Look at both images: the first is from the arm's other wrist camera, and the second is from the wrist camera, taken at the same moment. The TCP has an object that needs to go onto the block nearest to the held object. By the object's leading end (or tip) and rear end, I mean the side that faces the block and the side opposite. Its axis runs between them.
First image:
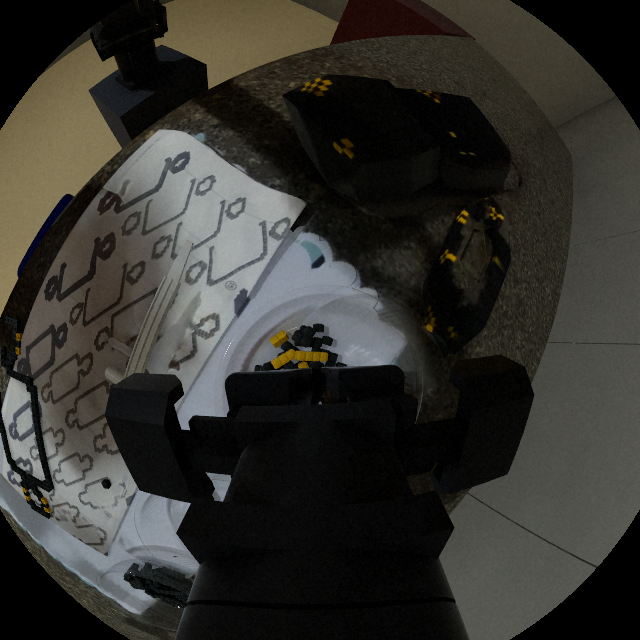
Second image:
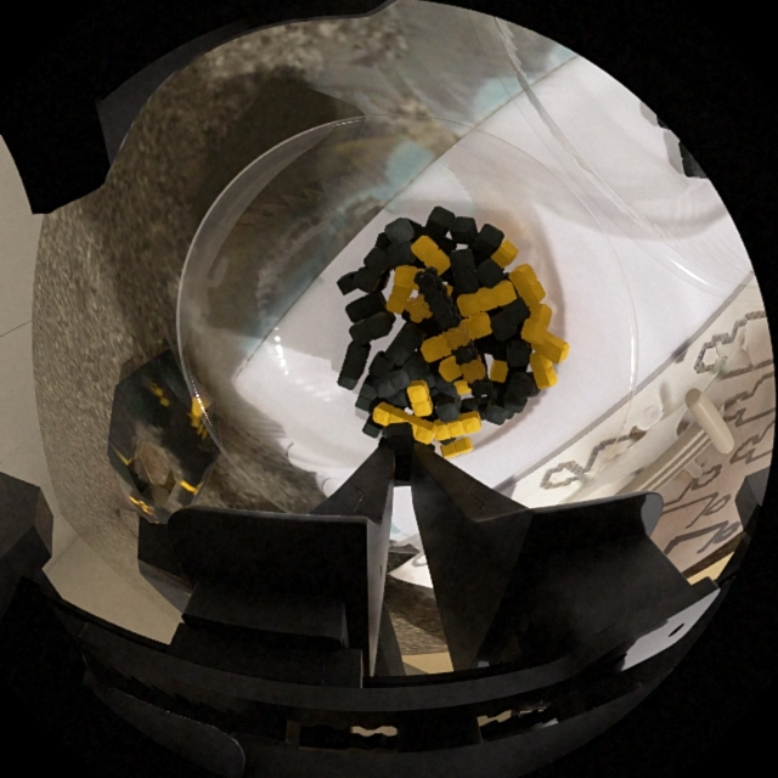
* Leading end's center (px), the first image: (317, 377)
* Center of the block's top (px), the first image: (306, 371)
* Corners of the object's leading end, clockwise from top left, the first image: (309, 362), (321, 360), (325, 391), (313, 393)
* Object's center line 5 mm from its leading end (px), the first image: (317, 378)
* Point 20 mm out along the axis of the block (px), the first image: (311, 375)
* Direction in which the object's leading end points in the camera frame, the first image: [0.00, 0.04, 1.00]
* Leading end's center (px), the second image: (400, 449)
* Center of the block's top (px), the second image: (419, 402)
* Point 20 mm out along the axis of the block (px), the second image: (411, 430)
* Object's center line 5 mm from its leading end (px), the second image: (401, 459)
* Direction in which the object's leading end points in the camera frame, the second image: [-0.04, -0.51, 0.86]
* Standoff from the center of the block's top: 31.2 mm
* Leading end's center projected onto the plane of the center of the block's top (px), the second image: (414, 403)
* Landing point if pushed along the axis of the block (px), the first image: (308, 370)
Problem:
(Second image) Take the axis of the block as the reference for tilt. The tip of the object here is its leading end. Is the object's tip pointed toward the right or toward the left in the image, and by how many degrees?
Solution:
Toward the left, 14.8°
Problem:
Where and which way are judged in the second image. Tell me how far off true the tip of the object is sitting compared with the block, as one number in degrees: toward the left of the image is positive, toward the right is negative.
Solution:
14.8°
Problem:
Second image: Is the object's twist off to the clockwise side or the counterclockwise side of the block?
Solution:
clockwise
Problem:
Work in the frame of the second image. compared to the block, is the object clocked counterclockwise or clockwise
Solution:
clockwise
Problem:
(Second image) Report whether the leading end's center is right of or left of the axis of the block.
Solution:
Left
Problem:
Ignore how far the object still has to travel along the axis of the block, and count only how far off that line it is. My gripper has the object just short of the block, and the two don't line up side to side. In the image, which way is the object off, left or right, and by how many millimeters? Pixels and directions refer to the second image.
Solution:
Left, 1.7 mm
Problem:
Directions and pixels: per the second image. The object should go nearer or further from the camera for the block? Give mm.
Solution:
Nearer, 1.0 mm.
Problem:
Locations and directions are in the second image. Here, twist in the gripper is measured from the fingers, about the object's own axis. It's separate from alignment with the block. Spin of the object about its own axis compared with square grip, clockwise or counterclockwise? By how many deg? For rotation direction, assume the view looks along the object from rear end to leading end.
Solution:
Counterclockwise, 5.1°
